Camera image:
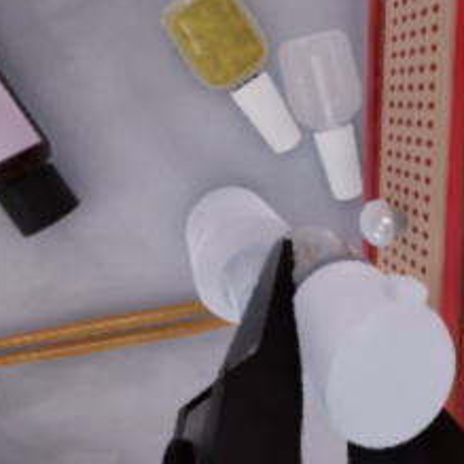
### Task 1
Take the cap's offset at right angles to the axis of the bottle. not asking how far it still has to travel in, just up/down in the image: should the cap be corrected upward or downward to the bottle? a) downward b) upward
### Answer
a

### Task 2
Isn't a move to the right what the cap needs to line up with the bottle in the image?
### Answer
No
